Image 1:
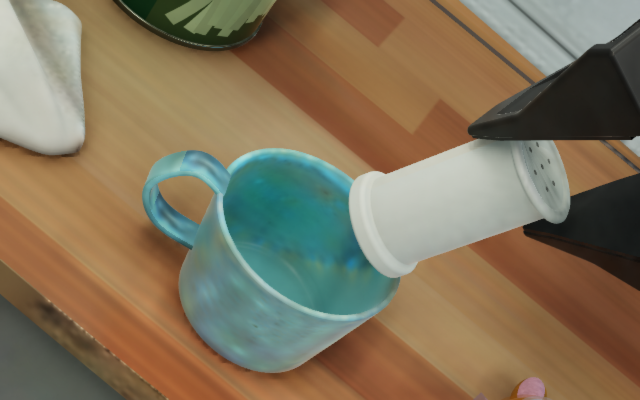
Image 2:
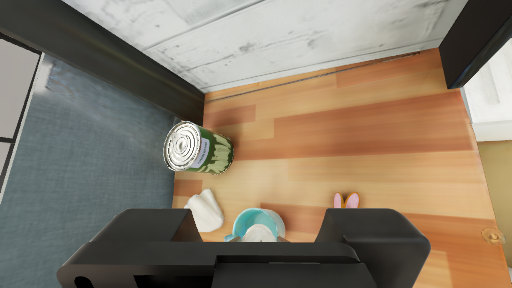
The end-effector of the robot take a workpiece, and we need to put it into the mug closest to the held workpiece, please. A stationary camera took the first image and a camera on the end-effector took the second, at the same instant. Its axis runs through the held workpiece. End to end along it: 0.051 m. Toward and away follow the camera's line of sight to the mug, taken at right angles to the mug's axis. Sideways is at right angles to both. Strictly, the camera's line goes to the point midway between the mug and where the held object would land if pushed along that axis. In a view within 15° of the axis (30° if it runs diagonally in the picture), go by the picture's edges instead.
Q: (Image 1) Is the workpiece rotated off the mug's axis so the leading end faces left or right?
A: Left
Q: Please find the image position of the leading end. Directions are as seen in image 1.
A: (377, 227)
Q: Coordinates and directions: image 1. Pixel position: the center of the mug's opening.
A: (312, 230)
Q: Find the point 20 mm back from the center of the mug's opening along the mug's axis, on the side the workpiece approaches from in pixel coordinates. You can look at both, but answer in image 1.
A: (348, 187)
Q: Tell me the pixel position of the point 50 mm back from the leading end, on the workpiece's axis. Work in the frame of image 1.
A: (541, 167)
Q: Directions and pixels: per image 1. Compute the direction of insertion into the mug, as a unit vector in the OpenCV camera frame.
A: [-0.49, 0.59, 0.65]
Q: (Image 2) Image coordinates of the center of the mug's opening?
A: (254, 235)
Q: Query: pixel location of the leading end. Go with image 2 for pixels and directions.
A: (258, 239)
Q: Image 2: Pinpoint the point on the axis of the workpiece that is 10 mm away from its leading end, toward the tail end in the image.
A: (258, 241)
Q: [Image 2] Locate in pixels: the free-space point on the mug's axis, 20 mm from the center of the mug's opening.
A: (245, 240)
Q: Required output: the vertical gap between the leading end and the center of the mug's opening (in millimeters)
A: 14.8 mm
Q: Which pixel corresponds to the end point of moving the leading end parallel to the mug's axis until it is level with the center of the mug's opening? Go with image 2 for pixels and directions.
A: (264, 236)
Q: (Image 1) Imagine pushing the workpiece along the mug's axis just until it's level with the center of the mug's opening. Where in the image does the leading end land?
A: (350, 257)
